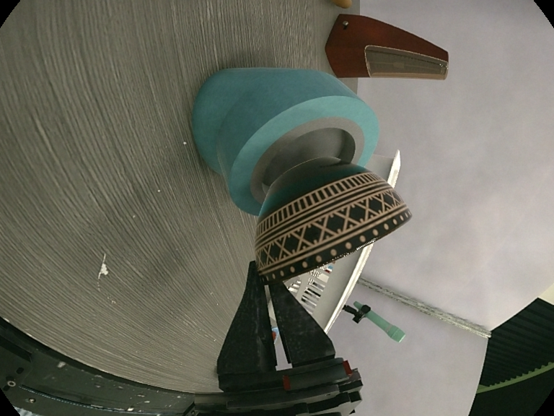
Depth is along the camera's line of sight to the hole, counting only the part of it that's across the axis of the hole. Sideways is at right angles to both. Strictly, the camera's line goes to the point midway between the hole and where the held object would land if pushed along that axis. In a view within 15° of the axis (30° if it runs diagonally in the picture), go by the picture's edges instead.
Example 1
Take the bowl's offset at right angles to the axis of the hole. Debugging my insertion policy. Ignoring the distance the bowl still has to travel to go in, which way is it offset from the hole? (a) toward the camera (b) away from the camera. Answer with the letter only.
a
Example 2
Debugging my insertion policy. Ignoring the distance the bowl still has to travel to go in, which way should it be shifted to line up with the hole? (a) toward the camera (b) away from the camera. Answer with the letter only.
b
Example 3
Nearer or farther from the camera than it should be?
nearer
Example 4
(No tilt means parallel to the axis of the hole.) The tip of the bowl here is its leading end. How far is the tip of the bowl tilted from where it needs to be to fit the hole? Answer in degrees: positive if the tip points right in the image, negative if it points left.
+5°
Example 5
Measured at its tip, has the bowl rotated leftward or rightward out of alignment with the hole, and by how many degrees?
Rightward, 5°
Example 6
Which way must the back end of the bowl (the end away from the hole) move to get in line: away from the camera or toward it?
Toward it
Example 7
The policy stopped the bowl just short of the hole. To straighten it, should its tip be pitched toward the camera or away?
Its tip should be pitched away from the camera.
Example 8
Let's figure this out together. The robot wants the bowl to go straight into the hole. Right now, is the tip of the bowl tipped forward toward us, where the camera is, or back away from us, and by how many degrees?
Forward toward us, 14 degrees.
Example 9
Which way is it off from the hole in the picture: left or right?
Left
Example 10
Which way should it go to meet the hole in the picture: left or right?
Right
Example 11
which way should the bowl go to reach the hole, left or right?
right
